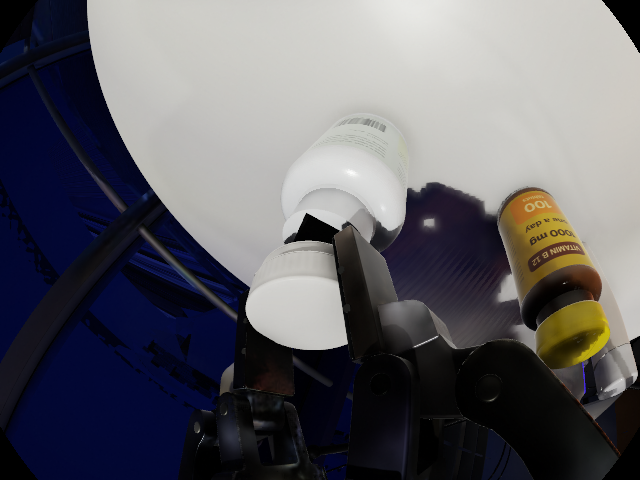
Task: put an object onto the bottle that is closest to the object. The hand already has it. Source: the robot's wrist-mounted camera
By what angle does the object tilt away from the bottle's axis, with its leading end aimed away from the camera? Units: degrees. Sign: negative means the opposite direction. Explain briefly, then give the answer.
Leading end at (311, 281)
10 mm back along its center line: (309, 304)
If it were straight, that would be at (301, 304)
The difference has a component of 2.4 px towards the camera
At about 1.54 px/mm, that's 2.4 / 1.54 = 1.6 mm
Its back end leans asin(1.6 / 10) = 9° that way, so its leading end points away from the camera
Final answer: 9
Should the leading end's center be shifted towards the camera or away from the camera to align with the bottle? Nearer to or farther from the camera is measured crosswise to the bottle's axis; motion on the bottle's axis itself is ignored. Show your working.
Leading end at (311, 281), bottle at (322, 246)
Gap along the axis ≈ 11.6 mm
Pushed straight on, it lands at (321, 258)
Its miss has a component of 12.2 px away from the camera
Scale that way ≈ 1.82 px/mm
Offset = 12.2 / 1.82 = 6.7 mm
Final answer: Towards
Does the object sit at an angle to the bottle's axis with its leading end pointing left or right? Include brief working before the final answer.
Leading end at (311, 281)
10 mm back along its center line: (309, 304)
If it were straight, that would be at (301, 304)
The difference has a component of 7.6 px right
At about 3.07 px/mm, that's 7.6 / 3.07 = 2.5 mm
Its back end leans asin(2.5 / 10) = 14° that way, so its leading end points left
Final answer: Left
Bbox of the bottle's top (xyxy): [282, 208, 366, 276]
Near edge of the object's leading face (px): (326, 243)
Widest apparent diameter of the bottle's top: 87 px
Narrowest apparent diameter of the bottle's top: 61 px
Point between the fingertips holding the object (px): (307, 275)
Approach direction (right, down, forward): [0.31, -0.64, 0.71]
